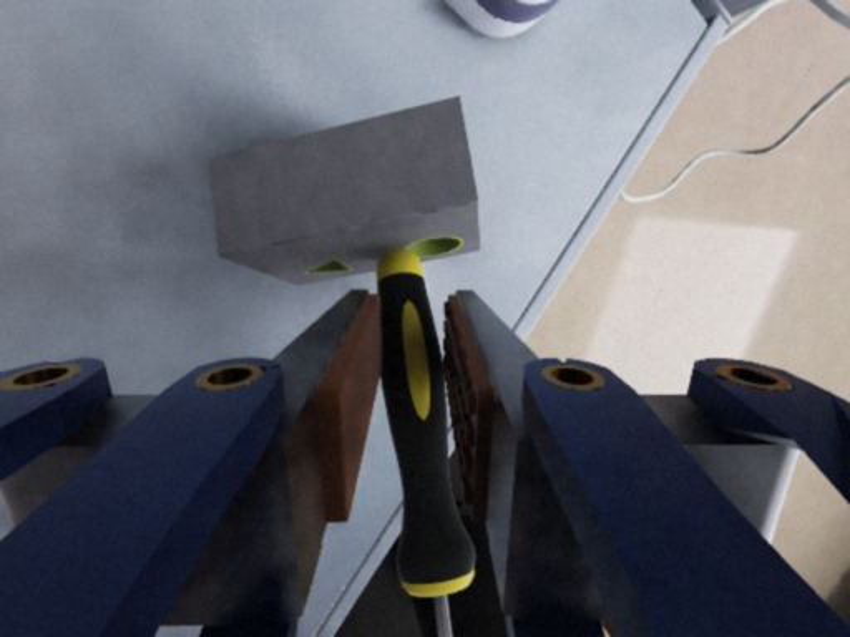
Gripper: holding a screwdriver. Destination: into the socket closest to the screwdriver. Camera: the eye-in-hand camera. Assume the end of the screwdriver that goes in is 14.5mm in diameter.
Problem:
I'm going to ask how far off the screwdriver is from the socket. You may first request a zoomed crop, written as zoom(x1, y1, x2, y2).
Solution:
zoom(310, 160, 570, 420)
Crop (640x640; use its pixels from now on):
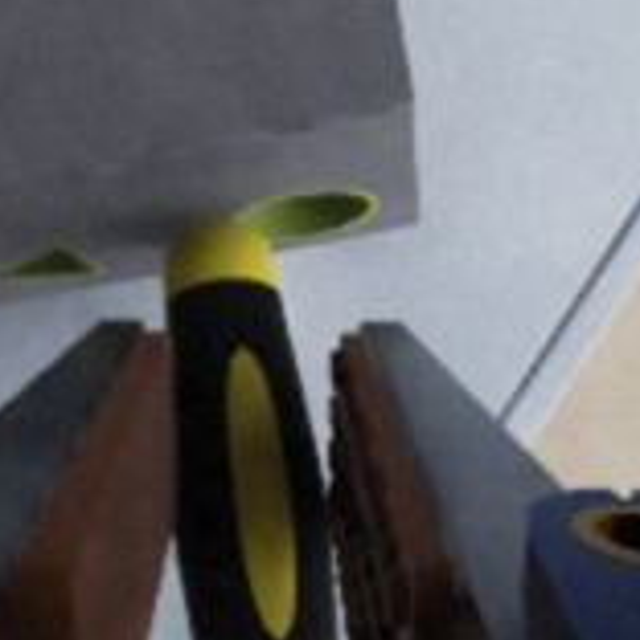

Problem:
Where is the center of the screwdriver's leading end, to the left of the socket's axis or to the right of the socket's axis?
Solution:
Left

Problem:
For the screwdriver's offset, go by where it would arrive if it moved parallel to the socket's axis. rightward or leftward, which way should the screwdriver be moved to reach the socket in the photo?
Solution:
rightward

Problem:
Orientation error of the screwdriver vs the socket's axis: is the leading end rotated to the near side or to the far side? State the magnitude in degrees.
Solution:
Far side, 14°

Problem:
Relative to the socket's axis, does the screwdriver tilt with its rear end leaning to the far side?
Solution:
No
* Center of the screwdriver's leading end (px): (215, 236)
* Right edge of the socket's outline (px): (371, 206)
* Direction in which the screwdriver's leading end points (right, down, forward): [-0.13, -0.93, 0.35]
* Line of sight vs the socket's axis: 73°
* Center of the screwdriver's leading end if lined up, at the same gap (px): (303, 230)
